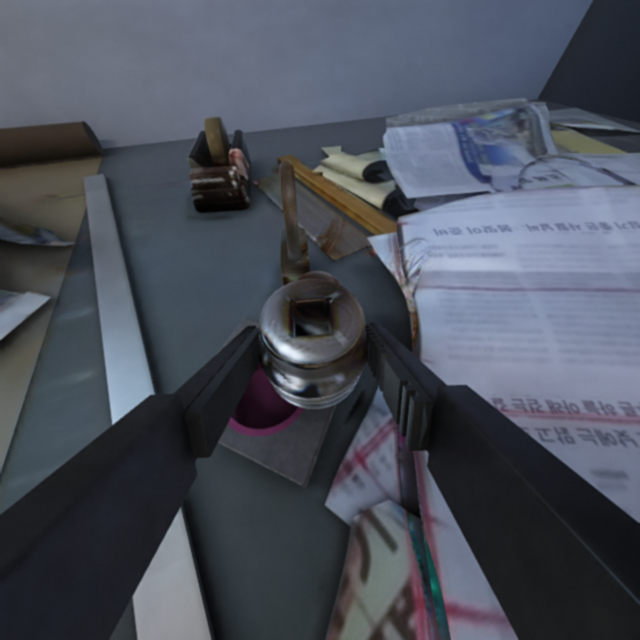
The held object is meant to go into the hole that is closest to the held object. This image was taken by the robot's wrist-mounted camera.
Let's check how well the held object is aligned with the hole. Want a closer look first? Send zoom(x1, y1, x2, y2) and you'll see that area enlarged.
zoom(140, 260, 420, 540)
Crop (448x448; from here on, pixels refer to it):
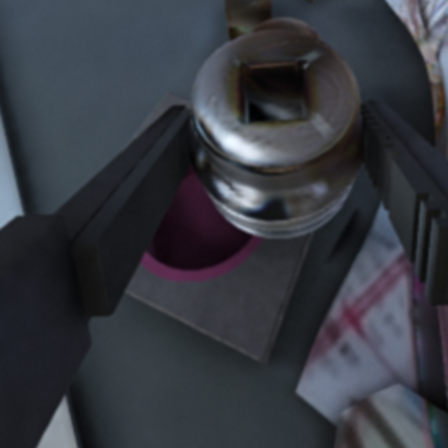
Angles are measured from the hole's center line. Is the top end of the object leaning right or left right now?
Left
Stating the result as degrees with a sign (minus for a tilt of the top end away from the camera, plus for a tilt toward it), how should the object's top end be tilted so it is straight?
-4°
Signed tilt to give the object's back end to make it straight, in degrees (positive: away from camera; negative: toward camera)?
+4°
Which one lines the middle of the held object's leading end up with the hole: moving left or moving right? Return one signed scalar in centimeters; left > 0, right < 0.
2.66
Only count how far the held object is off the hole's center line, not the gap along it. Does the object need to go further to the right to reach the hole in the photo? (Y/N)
N
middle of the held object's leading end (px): (279, 161)
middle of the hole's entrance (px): (200, 199)
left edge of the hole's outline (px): (132, 219)
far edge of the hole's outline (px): (190, 144)
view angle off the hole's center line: 24°
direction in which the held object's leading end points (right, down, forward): [0.00, 0.53, 0.85]
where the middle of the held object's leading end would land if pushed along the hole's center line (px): (279, 194)
